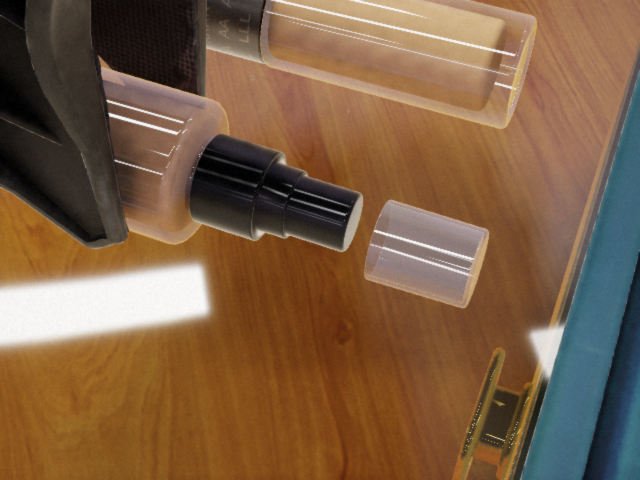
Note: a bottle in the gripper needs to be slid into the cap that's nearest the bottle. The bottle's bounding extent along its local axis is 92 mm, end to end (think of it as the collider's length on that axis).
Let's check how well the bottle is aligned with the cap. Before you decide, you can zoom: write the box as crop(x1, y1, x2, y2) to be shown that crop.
crop(110, 80, 420, 390)
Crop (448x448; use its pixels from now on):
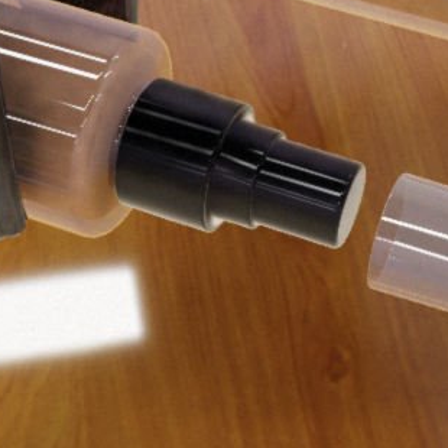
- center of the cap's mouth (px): (387, 230)
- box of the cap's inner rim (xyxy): [369, 178, 405, 282]
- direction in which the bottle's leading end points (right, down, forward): [0.93, 0.30, -0.21]
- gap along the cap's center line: 7.2 mm
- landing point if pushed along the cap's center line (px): (393, 219)
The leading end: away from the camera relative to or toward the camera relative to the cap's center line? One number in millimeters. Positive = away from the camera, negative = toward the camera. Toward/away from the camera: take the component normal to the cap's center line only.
1.9
